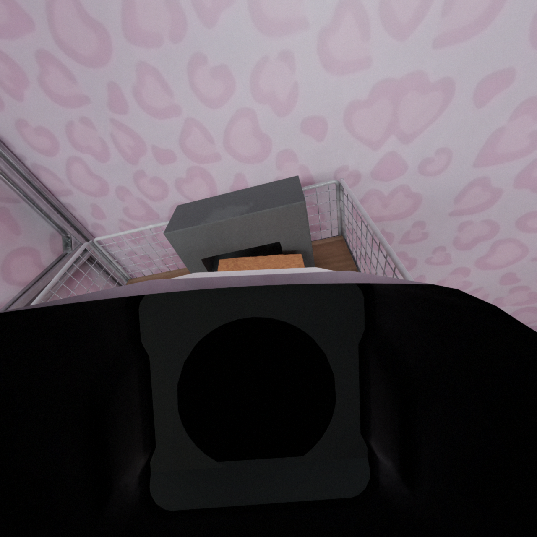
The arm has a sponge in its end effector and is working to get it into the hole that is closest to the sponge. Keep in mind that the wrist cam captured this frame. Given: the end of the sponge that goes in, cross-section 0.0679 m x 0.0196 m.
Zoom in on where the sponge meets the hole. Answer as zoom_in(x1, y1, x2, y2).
zoom_in(140, 170, 370, 400)
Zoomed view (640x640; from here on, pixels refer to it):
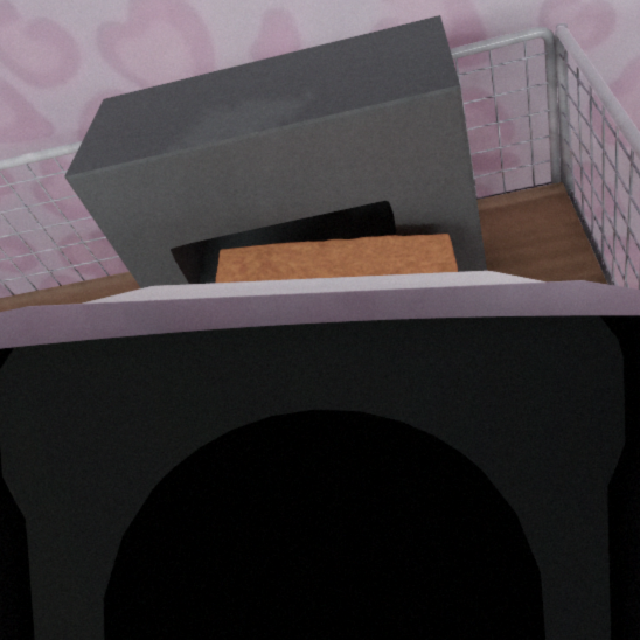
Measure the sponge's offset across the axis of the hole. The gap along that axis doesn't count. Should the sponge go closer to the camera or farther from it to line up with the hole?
Farther
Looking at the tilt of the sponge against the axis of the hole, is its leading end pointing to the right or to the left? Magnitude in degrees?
2° left
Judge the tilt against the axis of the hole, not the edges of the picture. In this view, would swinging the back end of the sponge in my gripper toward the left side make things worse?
No
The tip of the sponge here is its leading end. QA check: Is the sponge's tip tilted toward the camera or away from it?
The tip is tilted 4° toward the camera.
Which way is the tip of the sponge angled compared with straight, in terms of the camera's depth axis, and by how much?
Toward the camera, 4°
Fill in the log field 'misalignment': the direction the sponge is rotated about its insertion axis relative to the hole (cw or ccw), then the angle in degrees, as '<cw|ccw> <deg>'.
cw 12
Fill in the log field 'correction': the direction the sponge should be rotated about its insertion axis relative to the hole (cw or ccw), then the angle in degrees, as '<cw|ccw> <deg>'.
ccw 12
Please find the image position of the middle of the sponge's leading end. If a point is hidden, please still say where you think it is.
(335, 256)
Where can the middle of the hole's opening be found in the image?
(287, 251)
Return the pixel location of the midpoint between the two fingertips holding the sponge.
(347, 558)
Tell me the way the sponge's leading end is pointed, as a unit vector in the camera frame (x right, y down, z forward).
[-0.05, -0.75, 0.66]
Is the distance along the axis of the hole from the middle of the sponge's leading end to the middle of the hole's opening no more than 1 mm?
no
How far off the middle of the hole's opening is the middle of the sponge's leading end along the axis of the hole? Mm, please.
10.4 mm
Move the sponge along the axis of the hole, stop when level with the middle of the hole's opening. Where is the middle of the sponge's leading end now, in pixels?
(335, 234)
